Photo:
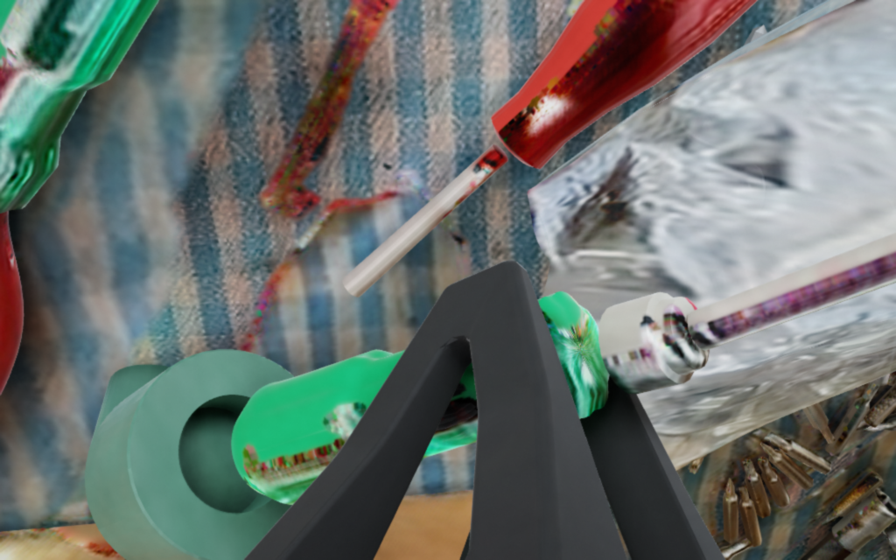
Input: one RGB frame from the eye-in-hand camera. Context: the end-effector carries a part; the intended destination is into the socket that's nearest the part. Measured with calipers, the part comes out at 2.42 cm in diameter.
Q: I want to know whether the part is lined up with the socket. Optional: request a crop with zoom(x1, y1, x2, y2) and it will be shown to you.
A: zoom(0, 60, 500, 560)
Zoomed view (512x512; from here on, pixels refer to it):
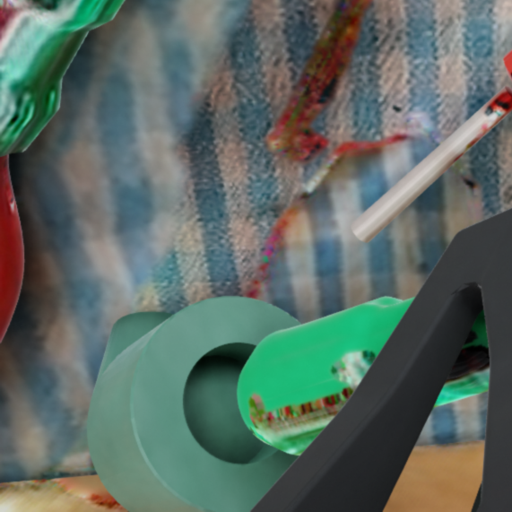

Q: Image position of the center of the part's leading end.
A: (273, 399)

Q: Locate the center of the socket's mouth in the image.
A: (242, 402)

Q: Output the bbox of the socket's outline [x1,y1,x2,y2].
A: [182, 342, 297, 463]

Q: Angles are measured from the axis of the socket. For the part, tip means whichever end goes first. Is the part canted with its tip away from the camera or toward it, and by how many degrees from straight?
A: Tip toward the camera, 12°

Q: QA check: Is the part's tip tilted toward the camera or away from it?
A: The tip is tilted 12° toward the camera.

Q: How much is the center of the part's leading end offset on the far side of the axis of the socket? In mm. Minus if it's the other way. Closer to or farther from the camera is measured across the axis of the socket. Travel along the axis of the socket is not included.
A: 0.5

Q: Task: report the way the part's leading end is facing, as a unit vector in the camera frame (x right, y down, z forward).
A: [-0.72, 0.31, 0.62]

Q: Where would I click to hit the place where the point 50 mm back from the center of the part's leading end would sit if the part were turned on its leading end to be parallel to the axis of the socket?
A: (408, 343)

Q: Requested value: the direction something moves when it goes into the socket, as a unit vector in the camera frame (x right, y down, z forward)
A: [-0.57, 0.31, 0.76]

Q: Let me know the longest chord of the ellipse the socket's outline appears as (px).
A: 122 px

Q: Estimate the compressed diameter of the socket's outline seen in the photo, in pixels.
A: 113 px
